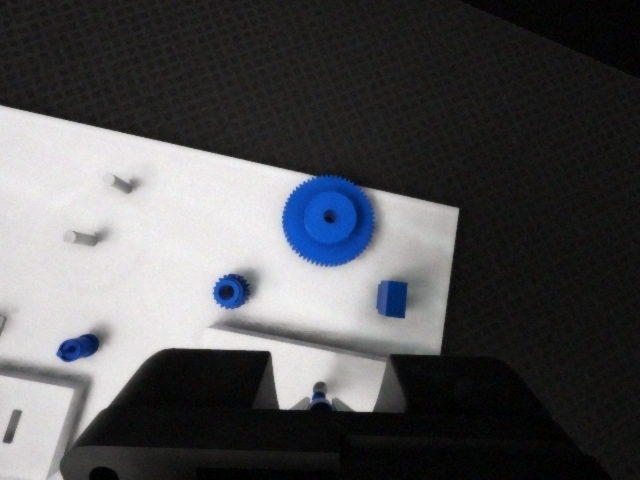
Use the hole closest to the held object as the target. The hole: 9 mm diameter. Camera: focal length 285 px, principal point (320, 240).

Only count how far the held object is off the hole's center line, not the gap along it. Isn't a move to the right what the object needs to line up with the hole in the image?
Yes
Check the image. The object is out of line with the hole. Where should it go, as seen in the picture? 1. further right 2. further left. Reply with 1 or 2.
1
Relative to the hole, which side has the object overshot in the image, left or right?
Left
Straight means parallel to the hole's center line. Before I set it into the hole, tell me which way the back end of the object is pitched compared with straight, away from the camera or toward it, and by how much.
Toward the camera by 6°
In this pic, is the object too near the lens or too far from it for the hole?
Too far
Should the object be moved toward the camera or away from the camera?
toward the camera
